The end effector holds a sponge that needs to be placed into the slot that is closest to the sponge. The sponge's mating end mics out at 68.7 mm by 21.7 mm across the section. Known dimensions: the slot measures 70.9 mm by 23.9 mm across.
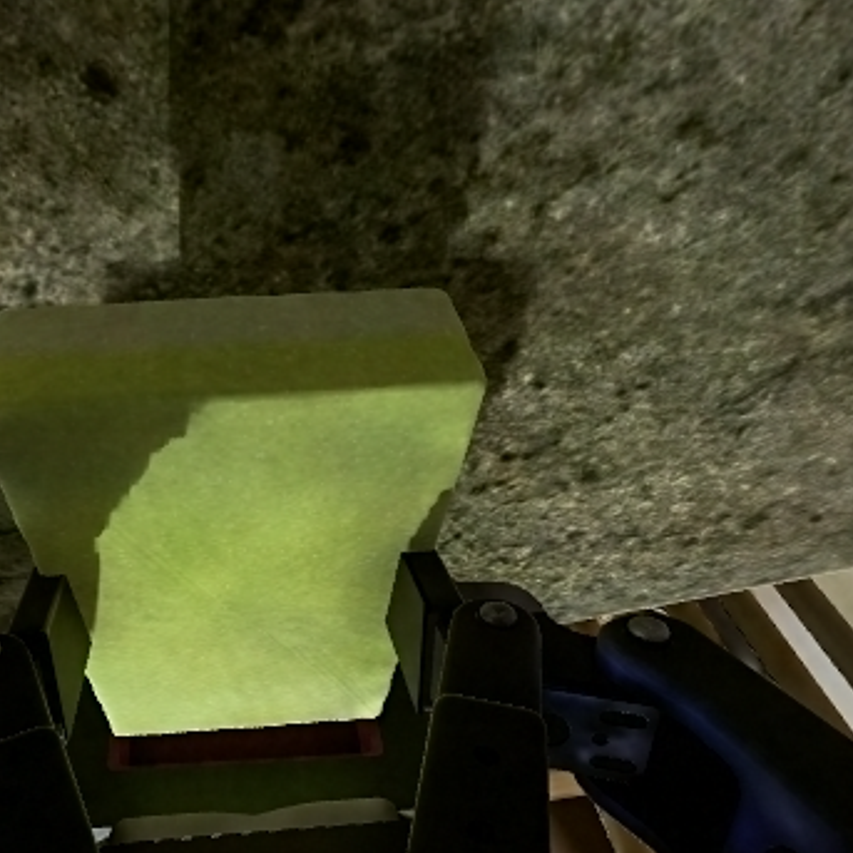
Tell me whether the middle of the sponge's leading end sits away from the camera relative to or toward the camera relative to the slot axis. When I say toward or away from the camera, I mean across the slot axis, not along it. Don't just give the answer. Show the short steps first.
Leading end at (245, 689), slot at (244, 719)
Gap along the axis ≈ 22.2 mm
Pushed straight in, it lands at (246, 731)
Its miss has a component of 12.1 px toward the camera
Scale that way ≈ 3.26 px/mm
Offset = 12.1 / 3.26 = 3.7 mm
Answer: toward

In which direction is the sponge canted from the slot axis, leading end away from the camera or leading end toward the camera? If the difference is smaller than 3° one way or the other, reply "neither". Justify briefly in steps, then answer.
If it were straight, the sponge would be seen about 31° from end-on
It's seen about 23° from end-on
Its back end leans 31 - 23 = 8° toward the camera, so its leading end points away from the camera
Answer: away

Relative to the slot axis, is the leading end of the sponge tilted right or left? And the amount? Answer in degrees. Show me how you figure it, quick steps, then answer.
Leading end at (245, 689)
50 mm back along its center line: (240, 590)
If it were straight, that would be at (243, 562)
The difference has a component of 2.9 px left
At about 4.7 px/mm, that's 2.9 / 4.7 = 0.6 mm
Its back end leans asin(0.6 / 50) = 1° that way, so its leading end points right
Answer: right, 1°

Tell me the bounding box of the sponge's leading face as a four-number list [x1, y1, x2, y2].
[115, 642, 379, 740]

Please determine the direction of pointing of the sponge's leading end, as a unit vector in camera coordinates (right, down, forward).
[0.01, 0.66, 0.75]

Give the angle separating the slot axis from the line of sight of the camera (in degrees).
29°

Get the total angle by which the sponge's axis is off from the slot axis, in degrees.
8°
